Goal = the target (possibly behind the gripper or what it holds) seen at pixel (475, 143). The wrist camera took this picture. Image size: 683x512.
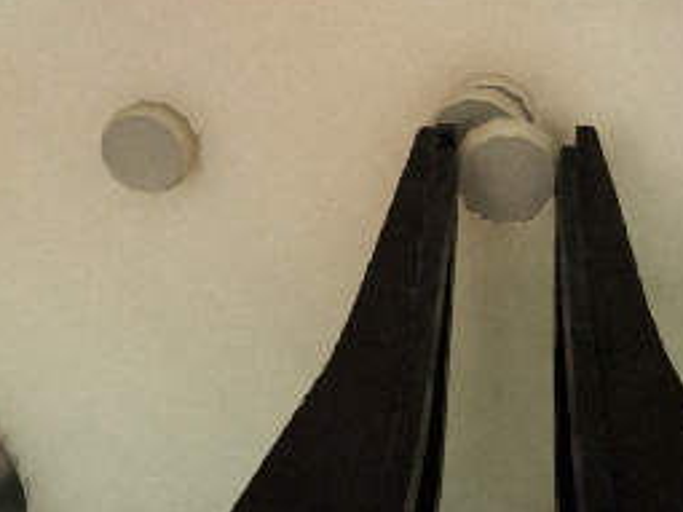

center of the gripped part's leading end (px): (507, 165)
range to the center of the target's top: 14.2 cm
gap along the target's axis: 3.0 mm
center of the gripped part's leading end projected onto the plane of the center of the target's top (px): (509, 155)
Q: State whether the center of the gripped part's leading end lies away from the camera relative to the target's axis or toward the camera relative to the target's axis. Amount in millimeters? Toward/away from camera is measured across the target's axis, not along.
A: 0.4 mm away
